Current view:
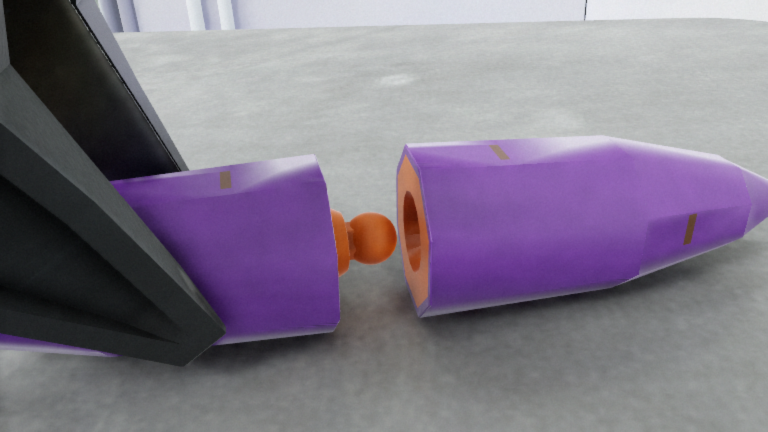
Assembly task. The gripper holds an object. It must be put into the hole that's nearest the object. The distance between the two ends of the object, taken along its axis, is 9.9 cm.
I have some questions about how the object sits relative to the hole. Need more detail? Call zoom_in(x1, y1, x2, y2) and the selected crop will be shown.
zoom_in(180, 130, 440, 390)
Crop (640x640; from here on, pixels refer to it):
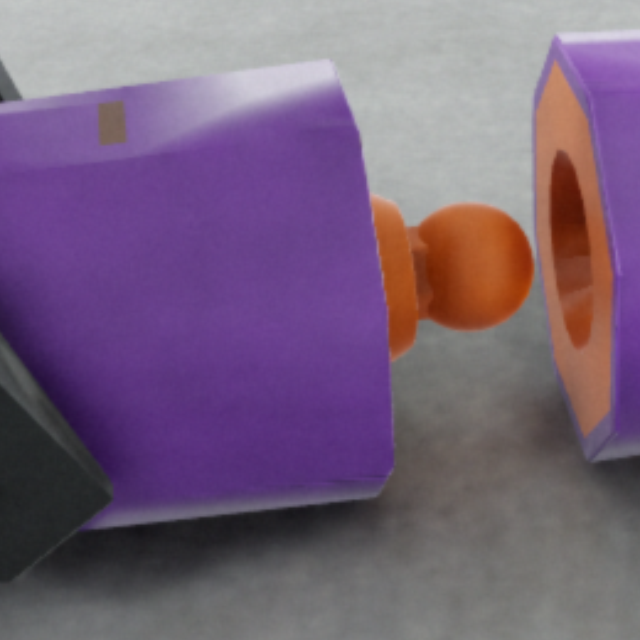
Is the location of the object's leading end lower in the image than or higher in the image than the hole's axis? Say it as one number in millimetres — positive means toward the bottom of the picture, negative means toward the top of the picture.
0.4
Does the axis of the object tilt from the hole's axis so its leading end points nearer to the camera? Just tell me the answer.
No
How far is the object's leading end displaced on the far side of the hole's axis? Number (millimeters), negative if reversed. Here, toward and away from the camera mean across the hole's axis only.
0.2
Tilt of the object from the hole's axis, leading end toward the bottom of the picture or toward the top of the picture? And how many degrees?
Up, 1°
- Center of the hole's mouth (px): (571, 250)
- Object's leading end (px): (532, 258)
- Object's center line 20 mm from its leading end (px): (296, 287)
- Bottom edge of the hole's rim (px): (582, 348)
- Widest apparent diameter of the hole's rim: 196 px
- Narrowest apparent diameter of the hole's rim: 35 px
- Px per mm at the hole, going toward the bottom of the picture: 11.8
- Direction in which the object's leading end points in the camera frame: [0.97, -0.11, 0.20]
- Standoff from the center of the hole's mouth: 3.4 mm
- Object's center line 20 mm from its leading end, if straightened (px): (295, 285)
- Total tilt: 3°
